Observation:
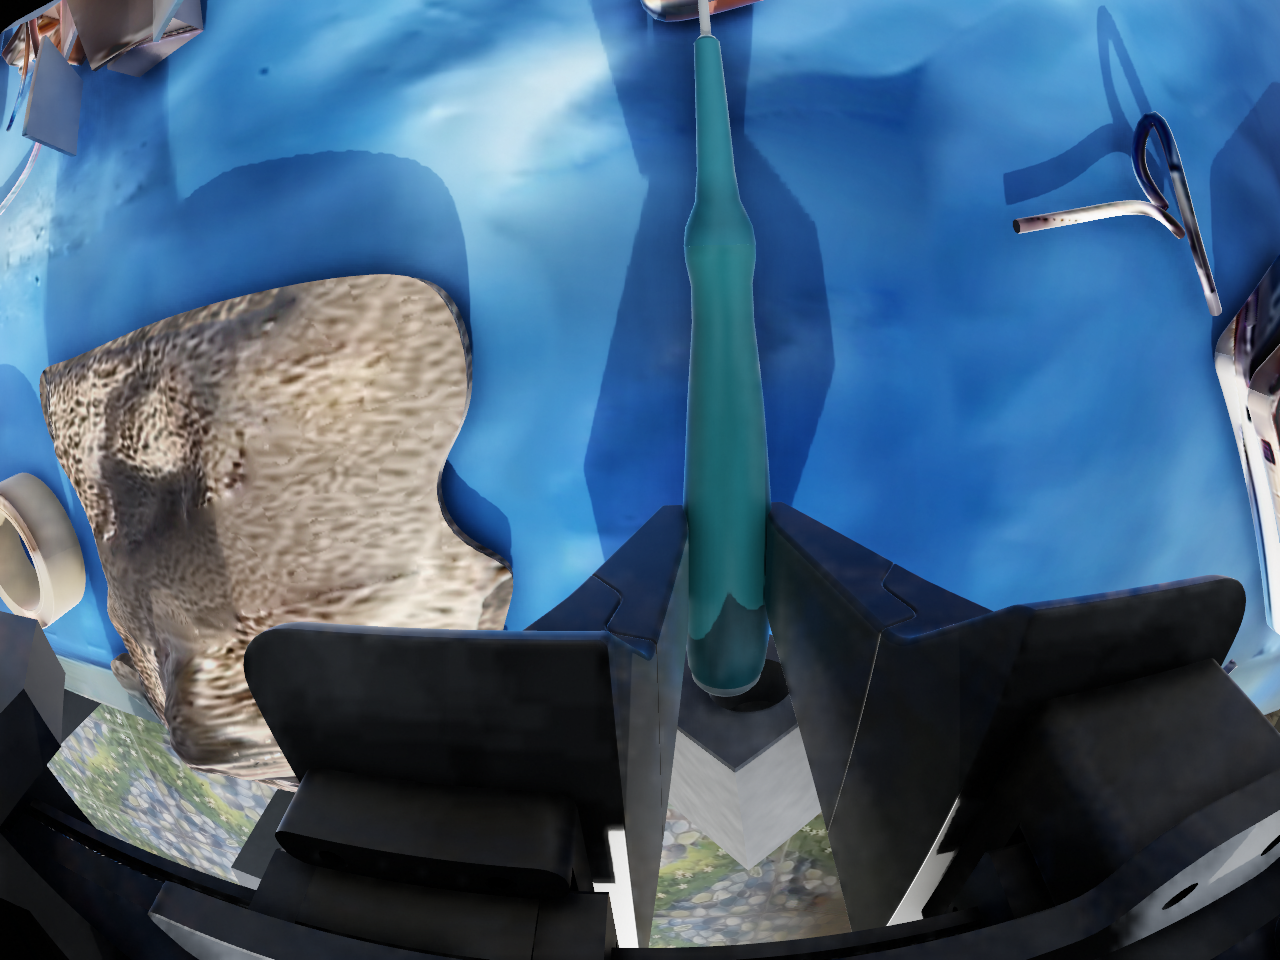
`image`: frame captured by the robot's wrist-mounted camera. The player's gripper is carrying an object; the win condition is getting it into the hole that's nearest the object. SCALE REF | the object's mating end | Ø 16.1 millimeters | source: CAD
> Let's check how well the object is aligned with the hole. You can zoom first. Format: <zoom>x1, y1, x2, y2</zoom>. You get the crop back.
<zoom>560, 470, 910, 820</zoom>
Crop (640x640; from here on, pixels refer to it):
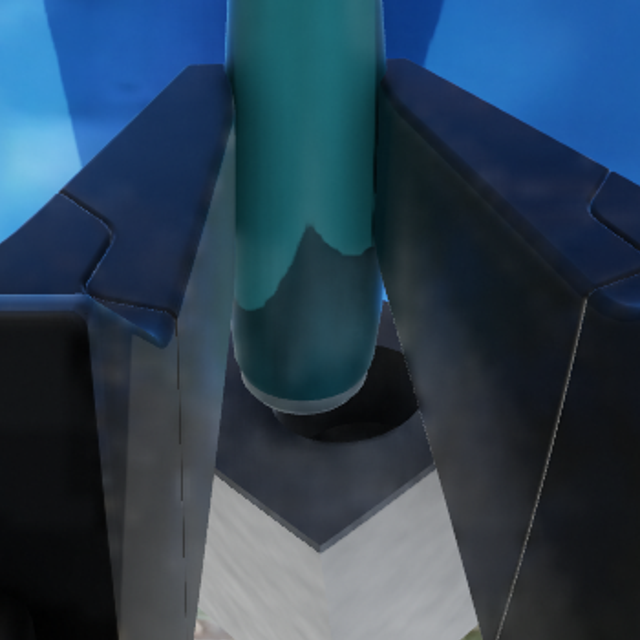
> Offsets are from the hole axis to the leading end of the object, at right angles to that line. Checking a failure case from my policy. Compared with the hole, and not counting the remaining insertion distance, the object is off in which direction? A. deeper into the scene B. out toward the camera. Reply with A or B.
B
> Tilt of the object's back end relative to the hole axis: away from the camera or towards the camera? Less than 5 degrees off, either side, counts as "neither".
neither
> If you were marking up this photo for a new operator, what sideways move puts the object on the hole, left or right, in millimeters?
Right, 5 mm
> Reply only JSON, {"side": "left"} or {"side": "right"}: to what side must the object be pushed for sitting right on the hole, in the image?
{"side": "right"}
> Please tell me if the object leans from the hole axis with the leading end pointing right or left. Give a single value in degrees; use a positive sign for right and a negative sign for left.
-7
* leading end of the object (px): (303, 384)
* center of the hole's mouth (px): (348, 390)
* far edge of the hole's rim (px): (341, 345)
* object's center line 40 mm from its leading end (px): (305, 44)
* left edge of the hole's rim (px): (270, 401)
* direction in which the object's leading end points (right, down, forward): [0.06, 0.94, 0.34]
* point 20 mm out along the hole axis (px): (330, 241)
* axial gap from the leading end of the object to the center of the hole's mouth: 3 mm
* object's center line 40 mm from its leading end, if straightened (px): (251, 47)
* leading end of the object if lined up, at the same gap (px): (346, 370)
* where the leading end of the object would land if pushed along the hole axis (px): (306, 404)
